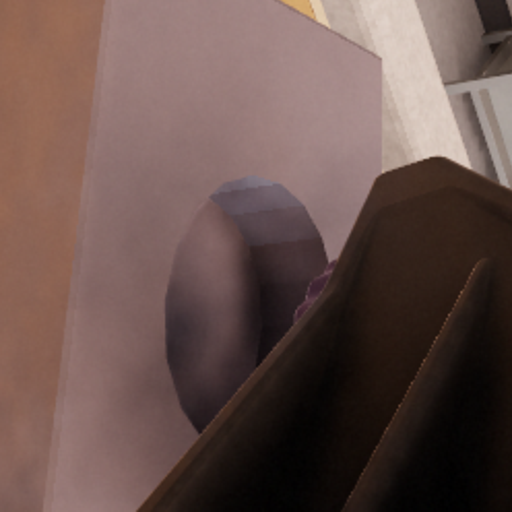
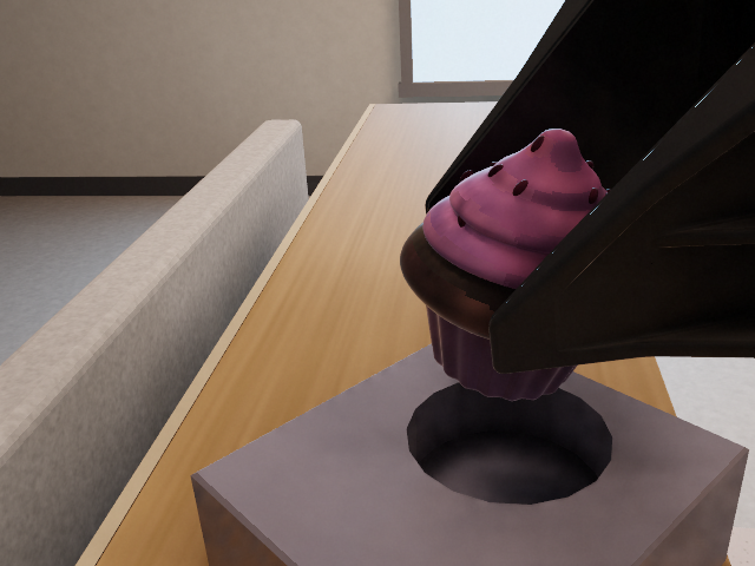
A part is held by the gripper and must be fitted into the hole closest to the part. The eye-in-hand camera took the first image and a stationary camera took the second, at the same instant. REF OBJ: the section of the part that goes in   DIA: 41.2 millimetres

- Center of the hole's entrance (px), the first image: (260, 312)
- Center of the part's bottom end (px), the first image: (350, 348)
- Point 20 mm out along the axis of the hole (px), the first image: (360, 302)
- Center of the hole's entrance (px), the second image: (507, 432)
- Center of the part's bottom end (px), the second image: (498, 360)
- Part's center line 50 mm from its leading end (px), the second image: (547, 161)
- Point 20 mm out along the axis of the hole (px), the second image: (509, 359)
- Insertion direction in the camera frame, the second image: [0.05, 0.90, 0.44]
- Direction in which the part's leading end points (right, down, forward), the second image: [-0.12, 0.86, 0.50]
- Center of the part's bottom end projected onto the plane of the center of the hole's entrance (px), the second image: (497, 406)
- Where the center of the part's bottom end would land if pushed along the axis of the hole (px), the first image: (287, 353)

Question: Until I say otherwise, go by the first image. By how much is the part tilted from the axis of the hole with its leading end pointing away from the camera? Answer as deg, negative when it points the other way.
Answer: +10

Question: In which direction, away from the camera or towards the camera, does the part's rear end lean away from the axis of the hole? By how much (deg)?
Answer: Towards, 10°

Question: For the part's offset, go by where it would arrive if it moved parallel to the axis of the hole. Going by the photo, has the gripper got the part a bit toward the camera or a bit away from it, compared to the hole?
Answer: A bit away from the camera, 7.8 mm.

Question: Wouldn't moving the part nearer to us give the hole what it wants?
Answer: Yes

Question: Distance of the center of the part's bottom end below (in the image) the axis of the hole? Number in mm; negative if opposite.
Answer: +7.3

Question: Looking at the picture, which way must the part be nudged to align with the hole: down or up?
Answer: Up

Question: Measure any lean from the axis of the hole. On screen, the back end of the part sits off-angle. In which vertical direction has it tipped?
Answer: Down

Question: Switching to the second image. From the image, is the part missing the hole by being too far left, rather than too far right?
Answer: Yes

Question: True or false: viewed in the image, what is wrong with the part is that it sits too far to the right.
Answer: False
